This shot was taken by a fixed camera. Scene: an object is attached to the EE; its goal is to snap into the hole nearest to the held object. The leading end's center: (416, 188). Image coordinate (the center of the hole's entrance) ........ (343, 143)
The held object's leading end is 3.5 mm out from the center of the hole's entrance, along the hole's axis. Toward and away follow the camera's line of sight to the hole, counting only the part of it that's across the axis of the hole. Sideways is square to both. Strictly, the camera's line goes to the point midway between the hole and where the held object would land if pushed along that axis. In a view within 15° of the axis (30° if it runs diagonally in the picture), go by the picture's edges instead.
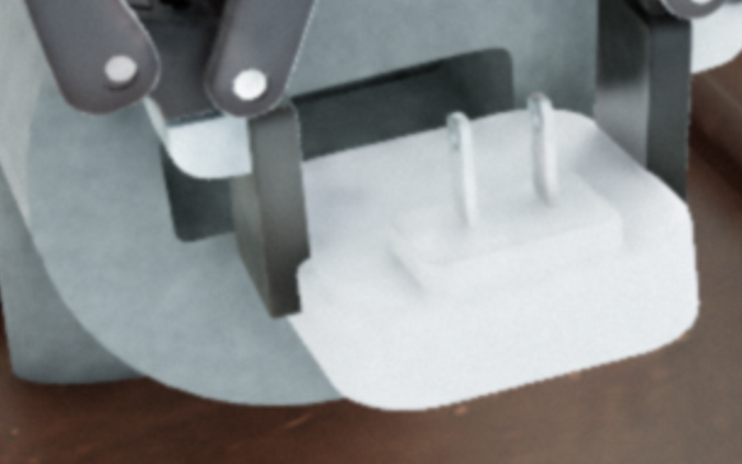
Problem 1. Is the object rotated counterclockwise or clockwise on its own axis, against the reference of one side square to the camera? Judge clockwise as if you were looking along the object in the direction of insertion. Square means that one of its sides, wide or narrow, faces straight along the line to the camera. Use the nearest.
clockwise
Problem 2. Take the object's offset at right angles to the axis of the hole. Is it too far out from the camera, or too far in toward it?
Too far out from the camera, 13.8 mm.
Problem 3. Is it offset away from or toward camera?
Away
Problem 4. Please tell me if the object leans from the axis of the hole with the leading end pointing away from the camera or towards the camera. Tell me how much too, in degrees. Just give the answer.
away, 11°
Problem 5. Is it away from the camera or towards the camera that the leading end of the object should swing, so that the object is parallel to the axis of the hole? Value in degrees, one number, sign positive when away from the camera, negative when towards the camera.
-11
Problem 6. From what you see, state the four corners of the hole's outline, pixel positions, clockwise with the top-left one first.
(156, 126), (512, 41), (516, 159), (174, 246)
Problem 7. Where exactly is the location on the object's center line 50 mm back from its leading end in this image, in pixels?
(520, 295)
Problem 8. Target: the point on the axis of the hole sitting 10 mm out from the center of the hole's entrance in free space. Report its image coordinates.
(363, 172)
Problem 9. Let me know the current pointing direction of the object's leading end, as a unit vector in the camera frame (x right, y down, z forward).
[-0.32, -0.36, 0.88]
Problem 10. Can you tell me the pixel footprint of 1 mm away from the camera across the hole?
4.9
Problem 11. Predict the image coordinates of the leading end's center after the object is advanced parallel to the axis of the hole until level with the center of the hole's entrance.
(409, 178)
